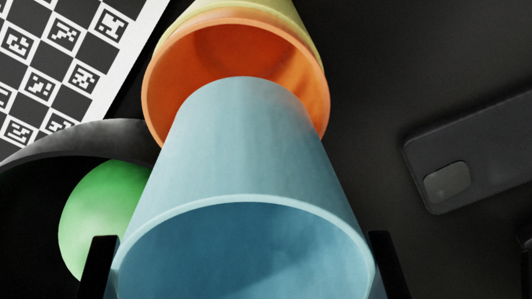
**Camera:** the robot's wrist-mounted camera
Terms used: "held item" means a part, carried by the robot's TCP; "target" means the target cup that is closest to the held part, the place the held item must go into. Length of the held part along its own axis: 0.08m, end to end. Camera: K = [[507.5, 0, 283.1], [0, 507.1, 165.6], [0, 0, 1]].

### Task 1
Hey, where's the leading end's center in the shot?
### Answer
(243, 135)
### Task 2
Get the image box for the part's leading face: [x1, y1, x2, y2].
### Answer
[173, 74, 311, 186]
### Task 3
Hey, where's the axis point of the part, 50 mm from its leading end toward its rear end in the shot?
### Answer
(244, 220)
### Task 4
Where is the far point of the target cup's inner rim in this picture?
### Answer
(229, 179)
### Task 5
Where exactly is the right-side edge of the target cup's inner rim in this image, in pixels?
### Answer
(323, 120)
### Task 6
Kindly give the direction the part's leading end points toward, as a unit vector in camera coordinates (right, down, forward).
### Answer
[-0.07, -0.63, 0.78]
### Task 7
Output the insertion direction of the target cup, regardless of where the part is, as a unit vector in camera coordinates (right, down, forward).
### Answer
[-0.01, -0.59, 0.81]
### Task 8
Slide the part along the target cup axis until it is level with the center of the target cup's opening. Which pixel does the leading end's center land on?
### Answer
(244, 129)
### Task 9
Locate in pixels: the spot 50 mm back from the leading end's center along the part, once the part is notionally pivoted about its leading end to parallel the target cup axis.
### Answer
(235, 215)
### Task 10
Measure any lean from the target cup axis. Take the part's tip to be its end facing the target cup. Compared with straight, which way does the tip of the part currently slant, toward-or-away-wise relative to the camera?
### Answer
Toward the camera
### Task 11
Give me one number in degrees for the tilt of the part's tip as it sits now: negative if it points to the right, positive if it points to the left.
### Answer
+4°
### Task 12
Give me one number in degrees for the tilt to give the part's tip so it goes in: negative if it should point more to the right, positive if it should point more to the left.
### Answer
-4°
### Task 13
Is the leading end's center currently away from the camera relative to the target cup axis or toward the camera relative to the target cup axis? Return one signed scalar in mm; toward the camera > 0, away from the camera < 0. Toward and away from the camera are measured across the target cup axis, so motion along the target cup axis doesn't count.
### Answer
-9.2
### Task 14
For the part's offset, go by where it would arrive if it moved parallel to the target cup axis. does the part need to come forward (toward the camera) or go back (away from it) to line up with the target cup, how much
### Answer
forward, 9.2 mm
